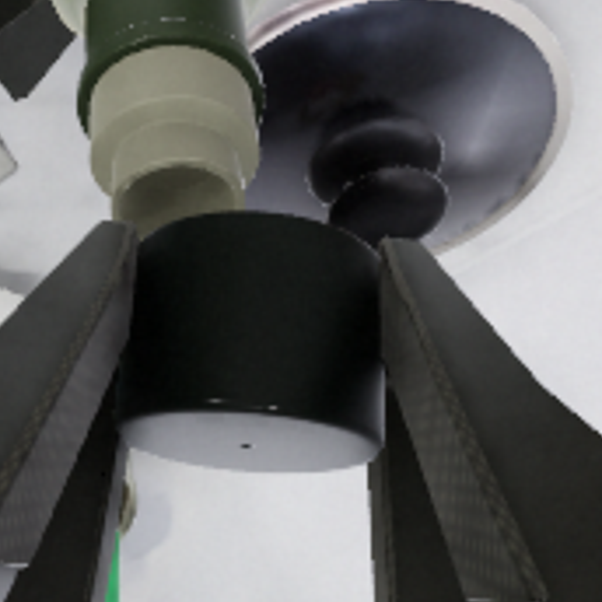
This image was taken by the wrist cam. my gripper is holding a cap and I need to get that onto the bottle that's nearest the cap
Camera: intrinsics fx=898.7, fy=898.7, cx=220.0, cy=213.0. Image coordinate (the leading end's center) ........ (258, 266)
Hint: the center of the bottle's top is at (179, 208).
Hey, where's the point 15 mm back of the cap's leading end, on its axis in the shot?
(250, 385)
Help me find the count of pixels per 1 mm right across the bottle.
7.2
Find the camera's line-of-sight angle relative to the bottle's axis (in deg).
48 degrees
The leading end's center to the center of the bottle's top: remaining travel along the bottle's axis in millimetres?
15.4 mm
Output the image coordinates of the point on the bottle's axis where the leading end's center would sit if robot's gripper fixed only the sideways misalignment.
(187, 298)
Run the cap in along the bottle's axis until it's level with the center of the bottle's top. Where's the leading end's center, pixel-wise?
(243, 177)
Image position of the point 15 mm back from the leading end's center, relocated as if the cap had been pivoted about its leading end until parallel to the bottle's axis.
(274, 371)
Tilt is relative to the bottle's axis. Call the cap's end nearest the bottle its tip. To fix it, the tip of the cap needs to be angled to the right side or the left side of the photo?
It needs to be angled to the left side.
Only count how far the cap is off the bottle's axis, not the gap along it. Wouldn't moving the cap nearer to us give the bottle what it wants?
No
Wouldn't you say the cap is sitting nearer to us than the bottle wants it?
Yes
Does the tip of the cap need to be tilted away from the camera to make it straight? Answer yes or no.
yes
